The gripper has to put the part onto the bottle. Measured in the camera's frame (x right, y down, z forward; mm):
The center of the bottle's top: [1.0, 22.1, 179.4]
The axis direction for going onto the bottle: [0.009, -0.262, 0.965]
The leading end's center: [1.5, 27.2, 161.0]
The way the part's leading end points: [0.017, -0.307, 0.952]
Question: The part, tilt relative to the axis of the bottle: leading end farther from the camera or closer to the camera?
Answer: closer
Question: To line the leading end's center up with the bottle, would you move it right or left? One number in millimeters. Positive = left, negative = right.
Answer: 1
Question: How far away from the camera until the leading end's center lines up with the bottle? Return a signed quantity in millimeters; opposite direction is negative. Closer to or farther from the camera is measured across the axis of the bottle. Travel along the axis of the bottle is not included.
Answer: 0
